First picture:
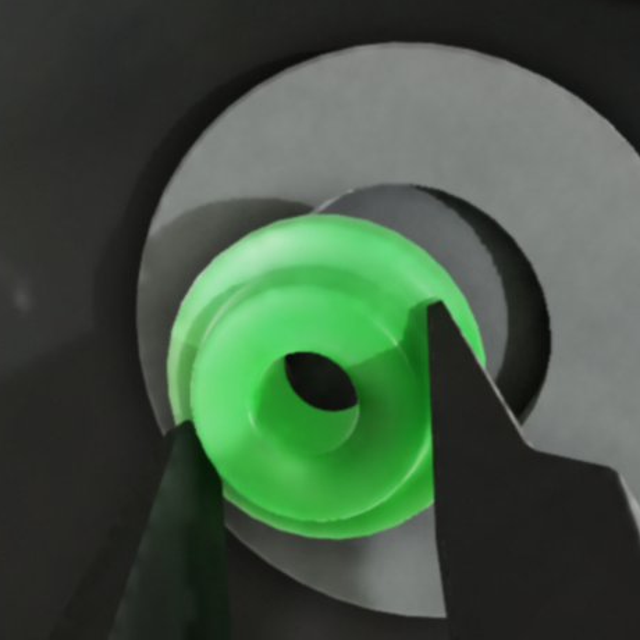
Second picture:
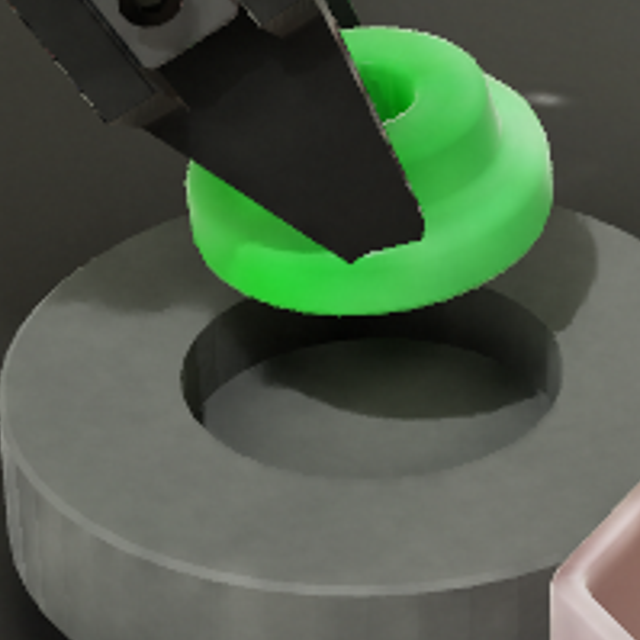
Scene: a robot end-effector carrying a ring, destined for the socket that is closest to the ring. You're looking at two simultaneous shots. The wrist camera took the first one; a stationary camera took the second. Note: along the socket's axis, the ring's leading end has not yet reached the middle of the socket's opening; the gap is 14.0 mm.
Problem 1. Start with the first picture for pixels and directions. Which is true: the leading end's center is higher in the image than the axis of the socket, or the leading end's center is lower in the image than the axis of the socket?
lower
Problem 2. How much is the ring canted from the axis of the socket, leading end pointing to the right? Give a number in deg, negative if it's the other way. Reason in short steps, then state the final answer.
Leading end at (329, 365)
10 mm back along its center line: (310, 395)
If it were straight, that would be at (303, 390)
The difference has a component of 7.0 px to the right
At about 9.92 px/mm, that's 7.0 / 9.92 = 0.7 mm
Its back end leans asin(0.7 / 10) = 4° that way, so its leading end points to the left
So: -4
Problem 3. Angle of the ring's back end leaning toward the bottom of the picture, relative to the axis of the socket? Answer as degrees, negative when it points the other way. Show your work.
Leading end at (329, 365)
10 mm back along its center line: (310, 395)
If it were straight, that would be at (303, 390)
The difference has a component of 5.2 px toward the bottom of the picture
At about 10.22 px/mm, that's 5.2 / 10.22 = 0.5 mm
Its back end leans asin(0.5 / 10) = 3° that way, so its leading end points toward the top of the picture
So: 3
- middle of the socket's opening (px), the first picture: (398, 331)
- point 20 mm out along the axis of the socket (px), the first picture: (360, 373)
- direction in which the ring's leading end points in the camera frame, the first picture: [0.22, -0.07, 0.97]
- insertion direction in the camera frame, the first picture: [0.29, -0.02, 0.96]
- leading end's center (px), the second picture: (373, 212)
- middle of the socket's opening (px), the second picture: (372, 371)
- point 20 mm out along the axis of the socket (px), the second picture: (366, 183)
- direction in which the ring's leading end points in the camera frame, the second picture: [0.06, 0.80, 0.59]
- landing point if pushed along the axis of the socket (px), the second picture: (377, 342)
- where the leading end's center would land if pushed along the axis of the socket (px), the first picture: (359, 337)
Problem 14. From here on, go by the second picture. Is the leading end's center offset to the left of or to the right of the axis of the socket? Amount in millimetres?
right, 0.5 mm
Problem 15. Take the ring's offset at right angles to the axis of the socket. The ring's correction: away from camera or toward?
Toward the camera.
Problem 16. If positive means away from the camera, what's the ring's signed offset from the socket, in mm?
+4.8 mm
